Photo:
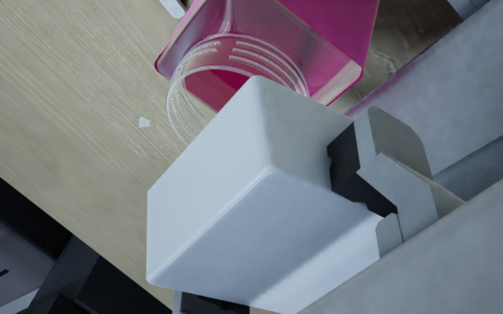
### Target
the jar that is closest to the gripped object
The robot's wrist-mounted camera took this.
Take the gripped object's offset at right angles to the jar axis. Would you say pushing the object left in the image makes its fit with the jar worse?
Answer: No

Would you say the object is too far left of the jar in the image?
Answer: No
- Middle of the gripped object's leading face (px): (275, 169)
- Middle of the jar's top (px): (229, 123)
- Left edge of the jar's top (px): (164, 98)
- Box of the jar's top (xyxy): [165, 66, 297, 172]
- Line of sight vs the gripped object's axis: 52°
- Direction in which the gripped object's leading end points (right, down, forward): [-0.11, -0.76, 0.64]
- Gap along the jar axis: 15.4 mm
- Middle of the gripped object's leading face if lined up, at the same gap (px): (215, 156)
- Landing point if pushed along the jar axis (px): (286, 134)
